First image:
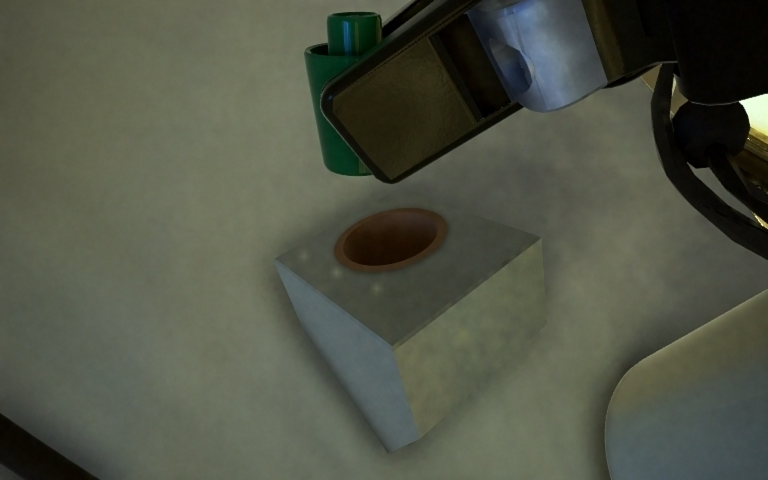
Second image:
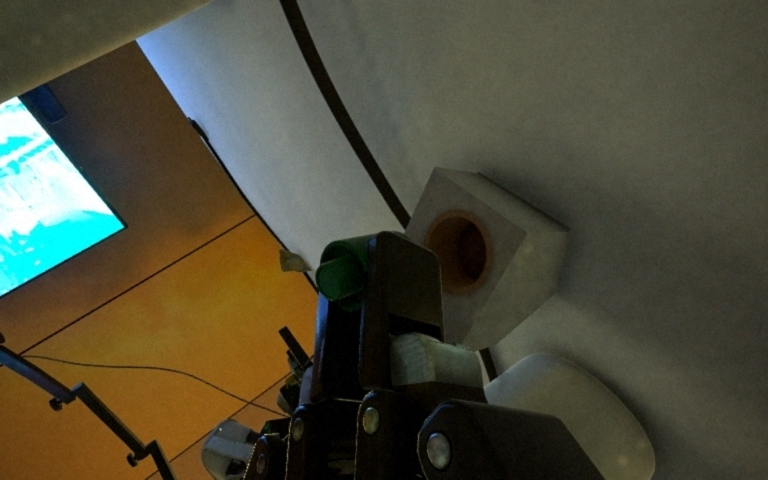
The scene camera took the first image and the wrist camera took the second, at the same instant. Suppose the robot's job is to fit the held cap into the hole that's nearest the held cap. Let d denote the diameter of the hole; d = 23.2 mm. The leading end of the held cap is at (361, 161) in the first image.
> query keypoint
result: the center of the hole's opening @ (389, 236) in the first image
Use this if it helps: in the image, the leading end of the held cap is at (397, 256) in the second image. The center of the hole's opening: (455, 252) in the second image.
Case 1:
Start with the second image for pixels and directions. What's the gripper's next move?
Swing the held cap's back end 12 degrees up in the image and 3 degrees away from the camera, pivoting on its leading end. Shift the held cap 4.6 mm towards the camera. Then push it straight in.
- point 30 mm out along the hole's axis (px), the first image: (357, 115)
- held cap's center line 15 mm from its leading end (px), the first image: (357, 87)
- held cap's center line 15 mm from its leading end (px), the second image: (362, 269)
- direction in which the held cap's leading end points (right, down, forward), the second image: [0.66, -0.21, 0.72]
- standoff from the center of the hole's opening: 21.7 mm
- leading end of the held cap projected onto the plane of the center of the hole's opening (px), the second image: (444, 253)
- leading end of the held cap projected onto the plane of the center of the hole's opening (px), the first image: (385, 247)
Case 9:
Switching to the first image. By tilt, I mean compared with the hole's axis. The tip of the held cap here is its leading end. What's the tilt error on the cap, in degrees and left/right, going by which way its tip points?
12° left
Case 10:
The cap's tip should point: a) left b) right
b
